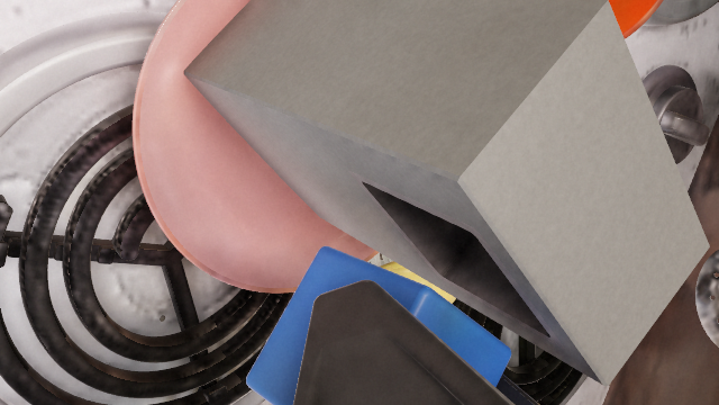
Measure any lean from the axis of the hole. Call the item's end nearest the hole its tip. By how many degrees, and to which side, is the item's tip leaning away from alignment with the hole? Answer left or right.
11 degrees, left
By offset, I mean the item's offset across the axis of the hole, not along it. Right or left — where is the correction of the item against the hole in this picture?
Right
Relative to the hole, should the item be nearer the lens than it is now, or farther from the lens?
Nearer
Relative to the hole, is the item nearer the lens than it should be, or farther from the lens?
Farther
